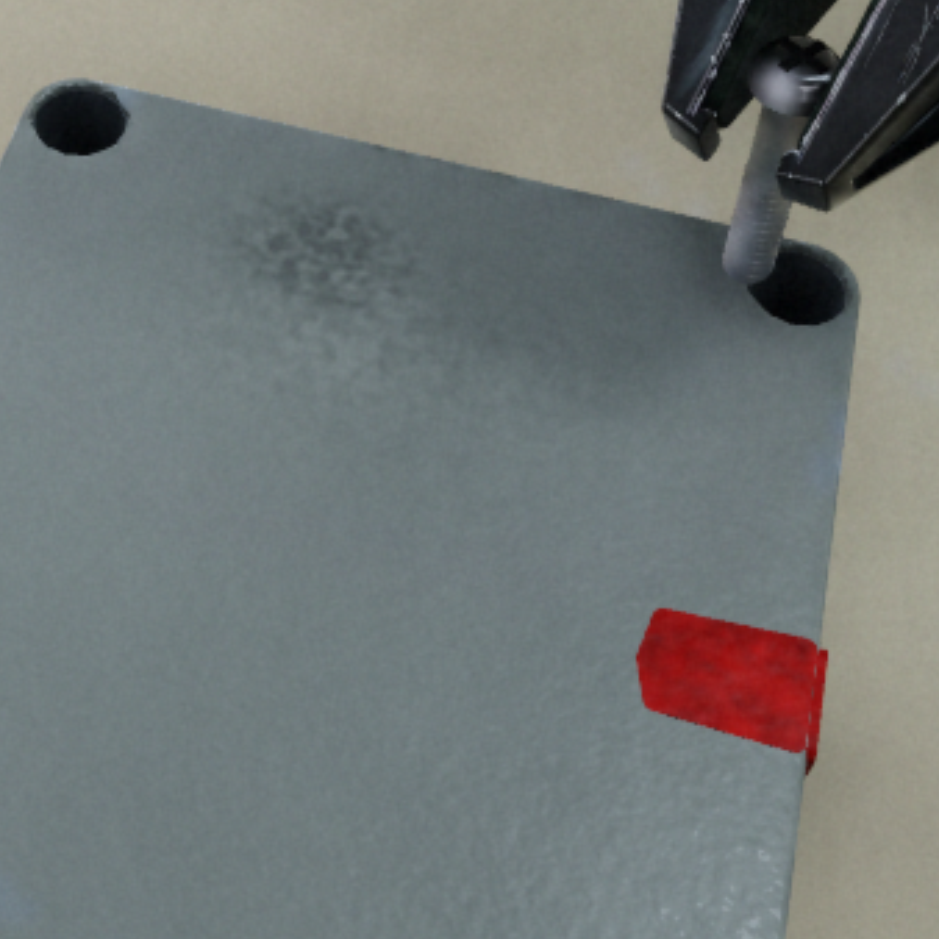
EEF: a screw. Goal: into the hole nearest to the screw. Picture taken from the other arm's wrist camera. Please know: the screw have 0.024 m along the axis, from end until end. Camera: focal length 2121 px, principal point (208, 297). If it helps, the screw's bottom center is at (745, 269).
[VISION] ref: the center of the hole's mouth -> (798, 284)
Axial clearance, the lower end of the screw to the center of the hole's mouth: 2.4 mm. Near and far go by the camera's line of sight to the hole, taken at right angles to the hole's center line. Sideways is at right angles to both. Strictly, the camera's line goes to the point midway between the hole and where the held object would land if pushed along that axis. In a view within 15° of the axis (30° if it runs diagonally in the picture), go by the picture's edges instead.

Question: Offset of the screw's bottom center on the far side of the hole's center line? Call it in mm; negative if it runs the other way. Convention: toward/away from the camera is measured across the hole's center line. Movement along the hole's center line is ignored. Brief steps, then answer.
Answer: Bottom at (745, 269), hole at (798, 284)
Gap along the axis ≈ 2.4 mm
Pushed straight in, it lands at (739, 287)
Its miss has a component of 22.8 px towards the camera
Scale that way ≈ 9.02 px/mm
Offset = 22.8 / 9.02 = 2.5 mm
Final answer: -2.5

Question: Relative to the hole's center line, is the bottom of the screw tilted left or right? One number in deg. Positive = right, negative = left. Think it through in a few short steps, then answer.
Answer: Bottom at (745, 269)
20 mm back along its center line: (792, 94)
If it were straight, that would be at (806, 103)
The difference has a component of 16.3 px left
At about 13.62 px/mm, that's 16.3 / 13.62 = 1.2 mm
Its tail end leans asin(1.2 / 20) = 3° that way, so its bottom points right
Final answer: +3

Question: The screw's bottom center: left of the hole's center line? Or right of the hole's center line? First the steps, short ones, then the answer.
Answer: Bottom at (745, 269), hole at (798, 284)
Gap along the axis ≈ 2.4 mm
Pushed straight in, it lands at (739, 287)
Its miss has a component of 54.1 px left
Scale that way ≈ 12.31 px/mm
Offset = 54.1 / 12.31 = 4.4 mm
Final answer: Left

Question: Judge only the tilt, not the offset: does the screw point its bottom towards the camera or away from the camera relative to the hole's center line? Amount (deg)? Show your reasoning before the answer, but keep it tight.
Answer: If it were straight, the screw would be seen about 42° from end-on
It's seen about 43° from end-on
Its tail end leans 43 - 42 = 1° away from the camera, so its bottom points towards the camera
Final answer: Towards, 1°

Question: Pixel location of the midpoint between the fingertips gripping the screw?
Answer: (739, 169)

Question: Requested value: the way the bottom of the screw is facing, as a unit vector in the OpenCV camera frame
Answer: [0.02, 0.65, 0.76]

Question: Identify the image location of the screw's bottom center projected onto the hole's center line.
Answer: (805, 266)
